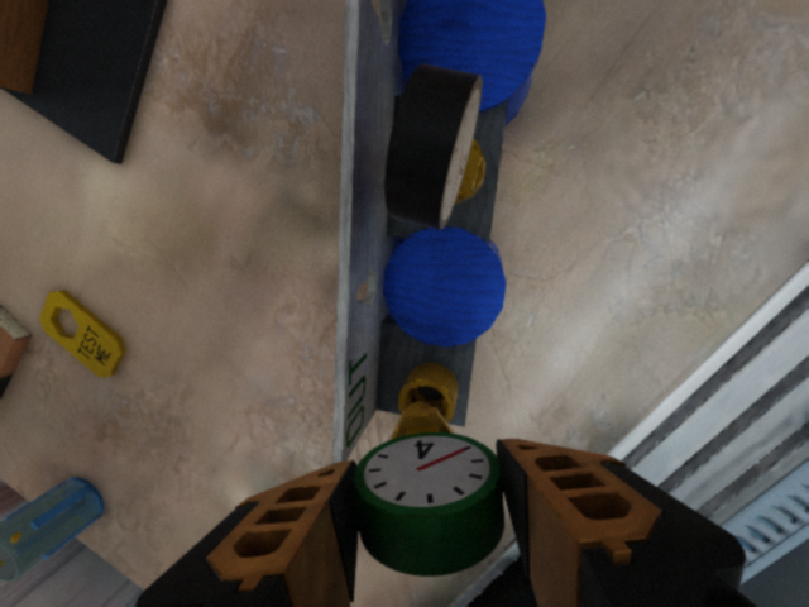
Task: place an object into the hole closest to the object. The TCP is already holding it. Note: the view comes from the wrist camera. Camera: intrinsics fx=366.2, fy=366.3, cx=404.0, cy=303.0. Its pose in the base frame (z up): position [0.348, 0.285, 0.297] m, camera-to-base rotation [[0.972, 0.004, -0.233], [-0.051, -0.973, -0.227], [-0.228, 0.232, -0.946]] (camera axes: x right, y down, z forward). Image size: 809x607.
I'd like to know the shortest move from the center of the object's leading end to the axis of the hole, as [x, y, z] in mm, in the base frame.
[1.5, 0.3, 0.0]
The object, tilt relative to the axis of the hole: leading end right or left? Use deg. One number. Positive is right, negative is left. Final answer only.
-10.5
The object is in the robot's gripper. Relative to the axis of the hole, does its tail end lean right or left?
Right
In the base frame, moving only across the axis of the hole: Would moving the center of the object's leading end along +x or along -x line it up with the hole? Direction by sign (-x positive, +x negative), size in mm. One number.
-1.5
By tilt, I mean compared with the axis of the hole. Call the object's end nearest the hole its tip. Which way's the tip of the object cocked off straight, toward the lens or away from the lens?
Away
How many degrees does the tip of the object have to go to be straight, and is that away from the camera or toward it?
11.3°, toward the camera
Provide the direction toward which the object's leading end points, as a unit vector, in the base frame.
[-0.24, -0.12, -0.96]
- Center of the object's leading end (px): [419, 414]
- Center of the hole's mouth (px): [425, 405]
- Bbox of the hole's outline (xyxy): [404, 386, 446, 425]
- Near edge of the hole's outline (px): [432, 387]
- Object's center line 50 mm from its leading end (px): [426, 471]
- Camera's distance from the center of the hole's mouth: 19.6 cm
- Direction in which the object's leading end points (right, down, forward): [0.00, -0.11, 0.99]
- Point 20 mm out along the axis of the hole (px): [418, 427]
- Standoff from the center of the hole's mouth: 7.9 mm
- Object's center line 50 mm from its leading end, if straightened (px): [394, 485]
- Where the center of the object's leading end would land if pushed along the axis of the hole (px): [422, 406]
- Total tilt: 15.4 degrees
